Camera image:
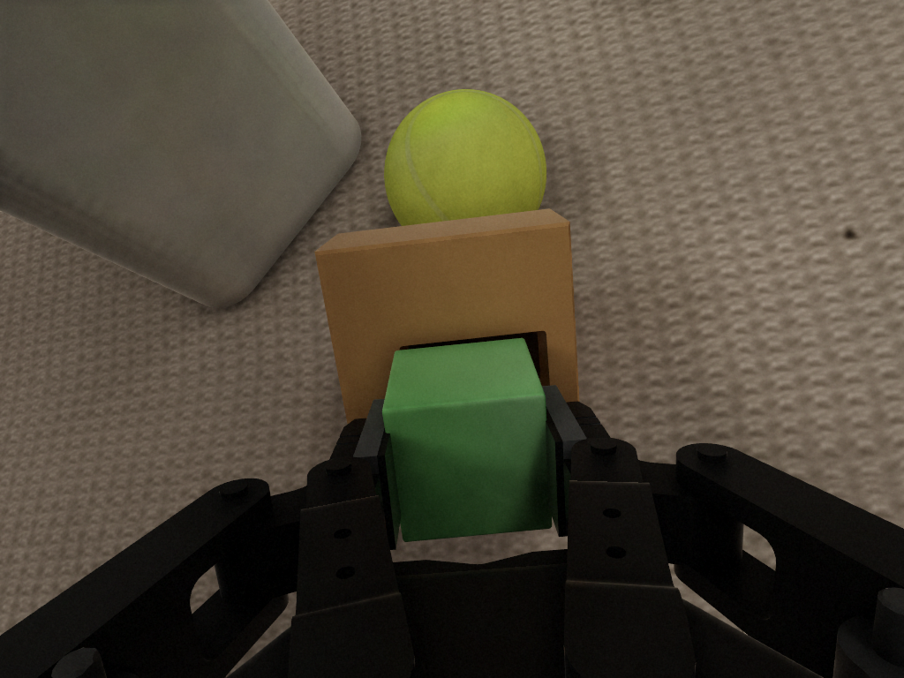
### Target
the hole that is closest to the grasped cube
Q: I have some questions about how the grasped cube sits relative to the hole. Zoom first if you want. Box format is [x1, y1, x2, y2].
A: [330, 200, 650, 520]
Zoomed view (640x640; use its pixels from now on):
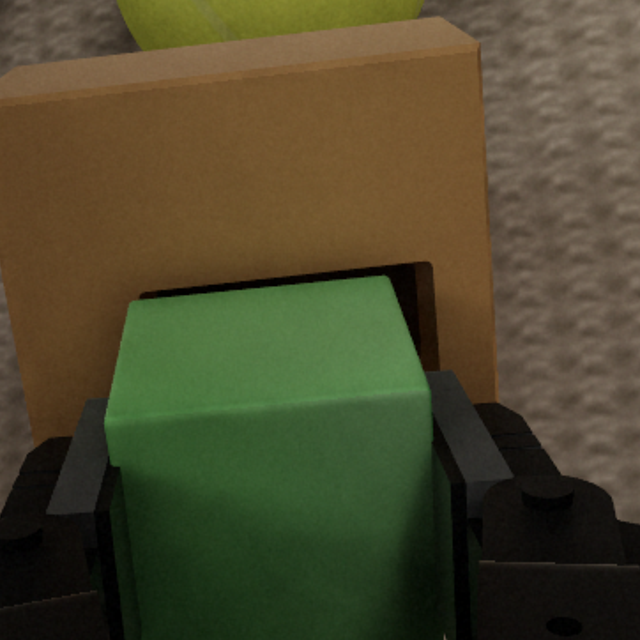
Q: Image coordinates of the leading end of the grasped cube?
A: (270, 403)
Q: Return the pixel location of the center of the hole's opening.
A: (299, 411)
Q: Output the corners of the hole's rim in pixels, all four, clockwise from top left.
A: (137, 292), (432, 260), (450, 521), (177, 549)
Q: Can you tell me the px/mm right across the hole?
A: 6.9
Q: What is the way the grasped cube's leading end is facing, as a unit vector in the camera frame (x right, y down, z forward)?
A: [-0.01, -0.35, 0.94]
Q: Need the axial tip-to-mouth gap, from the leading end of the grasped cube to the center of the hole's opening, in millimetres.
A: 1.4 mm
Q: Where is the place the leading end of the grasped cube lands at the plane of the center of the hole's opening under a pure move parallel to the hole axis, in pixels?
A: (270, 399)
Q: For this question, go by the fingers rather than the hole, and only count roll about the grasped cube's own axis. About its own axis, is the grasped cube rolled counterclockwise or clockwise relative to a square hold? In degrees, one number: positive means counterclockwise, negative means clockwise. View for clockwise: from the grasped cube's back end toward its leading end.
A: 1
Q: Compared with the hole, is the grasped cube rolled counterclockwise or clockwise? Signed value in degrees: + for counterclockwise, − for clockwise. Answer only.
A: -1
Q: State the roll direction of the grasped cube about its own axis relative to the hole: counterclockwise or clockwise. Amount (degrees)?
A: clockwise, 1 deg
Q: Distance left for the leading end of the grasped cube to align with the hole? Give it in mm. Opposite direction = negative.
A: -4.0
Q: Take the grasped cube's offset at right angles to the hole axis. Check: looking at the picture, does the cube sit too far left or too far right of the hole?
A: Too far left
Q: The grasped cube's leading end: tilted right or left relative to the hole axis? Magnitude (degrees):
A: left, 1 deg
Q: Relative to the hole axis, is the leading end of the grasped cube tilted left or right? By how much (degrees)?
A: left, 1 deg
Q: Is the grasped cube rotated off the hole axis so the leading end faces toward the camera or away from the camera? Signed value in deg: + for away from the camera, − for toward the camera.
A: -2
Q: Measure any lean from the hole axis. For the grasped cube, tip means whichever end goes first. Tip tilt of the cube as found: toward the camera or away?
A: As found, the tip is tilted 2° toward the camera.
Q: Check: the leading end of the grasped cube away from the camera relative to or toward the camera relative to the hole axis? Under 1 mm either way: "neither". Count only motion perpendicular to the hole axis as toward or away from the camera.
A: toward
